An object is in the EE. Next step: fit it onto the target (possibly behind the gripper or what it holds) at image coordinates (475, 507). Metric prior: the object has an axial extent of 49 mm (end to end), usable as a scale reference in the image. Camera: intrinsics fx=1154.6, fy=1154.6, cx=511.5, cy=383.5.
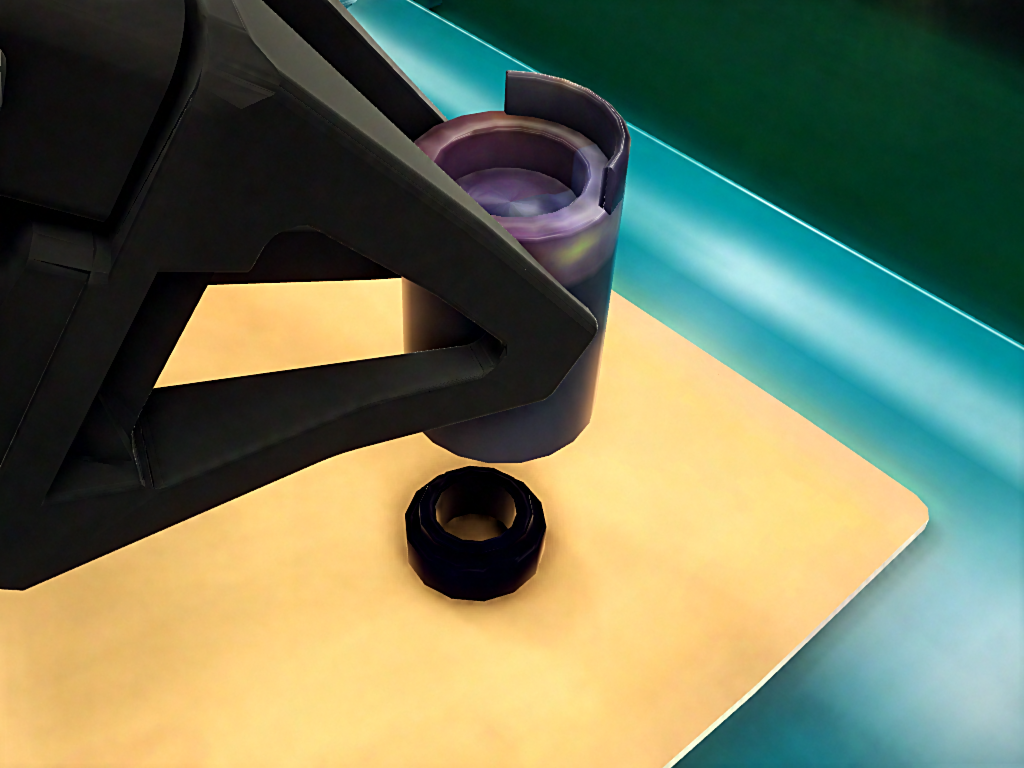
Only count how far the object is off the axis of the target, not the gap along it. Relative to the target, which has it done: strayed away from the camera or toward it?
away
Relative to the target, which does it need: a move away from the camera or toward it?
toward
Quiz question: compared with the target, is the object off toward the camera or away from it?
Away from it
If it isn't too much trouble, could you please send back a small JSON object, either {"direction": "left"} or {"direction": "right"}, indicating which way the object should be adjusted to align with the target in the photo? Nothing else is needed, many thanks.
{"direction": "left"}
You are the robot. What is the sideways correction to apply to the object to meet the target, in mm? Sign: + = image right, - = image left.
-3.5 mm
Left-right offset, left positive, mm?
-3.5 mm
